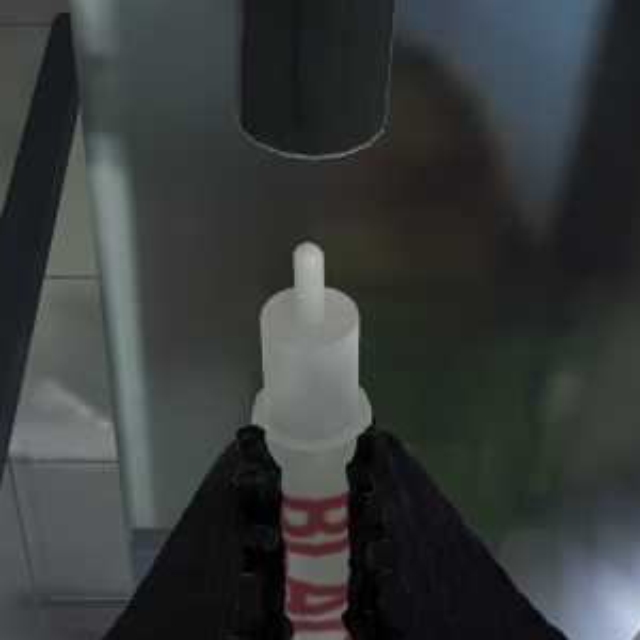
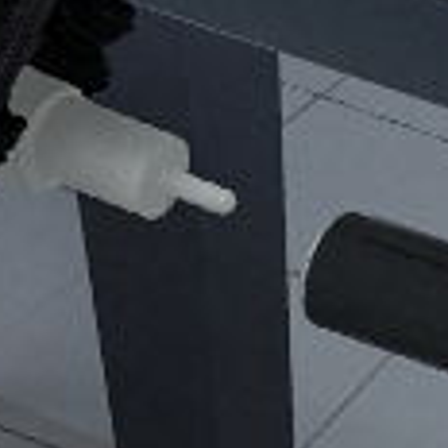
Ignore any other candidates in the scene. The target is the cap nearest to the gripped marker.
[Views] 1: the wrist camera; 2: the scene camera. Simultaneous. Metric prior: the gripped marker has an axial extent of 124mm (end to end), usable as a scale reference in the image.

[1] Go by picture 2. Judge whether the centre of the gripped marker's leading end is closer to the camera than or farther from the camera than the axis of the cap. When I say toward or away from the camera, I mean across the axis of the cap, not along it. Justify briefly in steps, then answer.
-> Picture 2: leading end at (234, 206), cap at (332, 267)
Picture 1: leading end at (308, 245), cap at (310, 117)
Let g be the gap along the axis, d the offset away from picture 2's camera, and s the offset downward in picture 2
s ≈ -2.0 mm
In picture 2 it looks 9.2 mm out along the axis: 0.91 g - 0.43 d = 9.2
In picture 1 it looks 0.2 mm across the axis (right is positive): -0.8 d + 0.6 s = 0.2
Solving: g = 9.3 mm, d = -1.7 mm
Final answer: closer
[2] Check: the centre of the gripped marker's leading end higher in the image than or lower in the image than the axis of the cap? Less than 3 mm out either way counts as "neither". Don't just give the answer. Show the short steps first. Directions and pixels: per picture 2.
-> Leading end at (234, 206), cap at (332, 267)
Gap along the axis ≈ 9.3 mm
Pushed straight in, it lands at (331, 241)
Its miss has a component of 24.1 px up in the image
Scale that way ≈ 11.78 px/mm
Offset = 24.1 / 11.78 = 2.0 mm
Final answer: neither
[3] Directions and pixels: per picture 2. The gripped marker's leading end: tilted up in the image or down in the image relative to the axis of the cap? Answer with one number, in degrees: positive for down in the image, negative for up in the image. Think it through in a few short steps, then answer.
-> Leading end at (234, 206)
10 mm back along its center line: (127, 163)
If it were straight, that would be at (132, 169)
The difference has a component of 4.2 px up in the image
At about 11.65 px/mm, that's 4.2 / 11.65 = 0.4 mm
Its back end leans asin(0.4 / 10) = 2° that way, so its leading end points down in the image
Final answer: +2
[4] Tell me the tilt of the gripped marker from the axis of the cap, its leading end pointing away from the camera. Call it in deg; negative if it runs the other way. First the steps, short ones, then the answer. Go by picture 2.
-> Leading end at (234, 206)
10 mm back along its center line: (127, 163)
If it were straight, that would be at (132, 169)
The difference has a component of 7.3 px closer to the camera
At about 7.03 px/mm, that's 7.3 / 7.03 = 1.0 mm
Its back end leans asin(1.0 / 10) = 6° that way, so its leading end points farther from the camera
Final answer: +6
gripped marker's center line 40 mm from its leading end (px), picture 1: (316, 594)
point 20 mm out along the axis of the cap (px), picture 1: (300, 323)
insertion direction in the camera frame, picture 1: [0.01, -0.76, -0.65]
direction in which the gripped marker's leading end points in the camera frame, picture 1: [-0.05, -0.82, -0.57]
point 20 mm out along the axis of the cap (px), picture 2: (128, 193)
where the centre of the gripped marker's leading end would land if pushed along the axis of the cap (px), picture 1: (313, 140)
